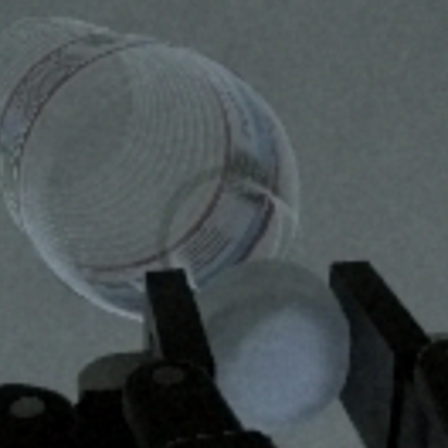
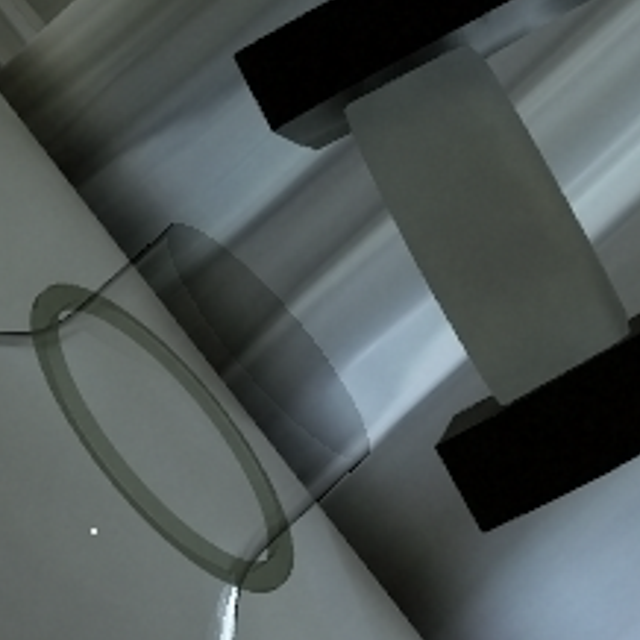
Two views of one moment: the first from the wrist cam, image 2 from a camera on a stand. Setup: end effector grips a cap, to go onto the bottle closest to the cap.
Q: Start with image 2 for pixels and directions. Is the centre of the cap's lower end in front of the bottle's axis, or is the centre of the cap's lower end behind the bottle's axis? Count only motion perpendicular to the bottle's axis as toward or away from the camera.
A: Behind
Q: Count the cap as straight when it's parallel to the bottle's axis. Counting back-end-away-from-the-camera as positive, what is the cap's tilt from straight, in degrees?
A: 3 degrees
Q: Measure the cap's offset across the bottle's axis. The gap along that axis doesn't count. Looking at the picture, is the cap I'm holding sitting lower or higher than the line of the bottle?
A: lower
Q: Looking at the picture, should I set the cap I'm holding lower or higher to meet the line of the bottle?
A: higher
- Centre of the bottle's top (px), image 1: x=248, y=253
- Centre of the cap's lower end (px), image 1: x=261, y=333
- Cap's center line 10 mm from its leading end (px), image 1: x=272, y=360
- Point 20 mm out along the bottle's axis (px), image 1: x=295, y=289
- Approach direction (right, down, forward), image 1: [-0.25, -0.27, 0.93]
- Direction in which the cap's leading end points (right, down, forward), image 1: [-0.03, -0.35, 0.94]
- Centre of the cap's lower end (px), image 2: x=425, y=253
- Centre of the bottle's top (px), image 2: x=269, y=337
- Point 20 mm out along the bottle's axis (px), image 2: x=468, y=158
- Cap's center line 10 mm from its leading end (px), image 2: x=533, y=194
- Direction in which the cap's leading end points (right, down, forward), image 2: [-0.88, 0.48, 0.02]
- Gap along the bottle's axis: 11.7 mm
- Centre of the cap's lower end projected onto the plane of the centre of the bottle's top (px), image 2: x=319, y=348
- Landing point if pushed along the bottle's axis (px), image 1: x=235, y=310
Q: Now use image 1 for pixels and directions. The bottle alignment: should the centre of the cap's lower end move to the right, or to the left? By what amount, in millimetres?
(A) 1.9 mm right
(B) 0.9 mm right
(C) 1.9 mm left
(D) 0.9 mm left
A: A
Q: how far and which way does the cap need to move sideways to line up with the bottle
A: 1.9 mm right
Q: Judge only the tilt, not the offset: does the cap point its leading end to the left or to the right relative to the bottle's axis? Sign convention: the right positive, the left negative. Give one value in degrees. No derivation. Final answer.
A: +13
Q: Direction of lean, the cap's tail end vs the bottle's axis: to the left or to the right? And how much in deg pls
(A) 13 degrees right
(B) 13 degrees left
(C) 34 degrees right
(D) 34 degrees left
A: B
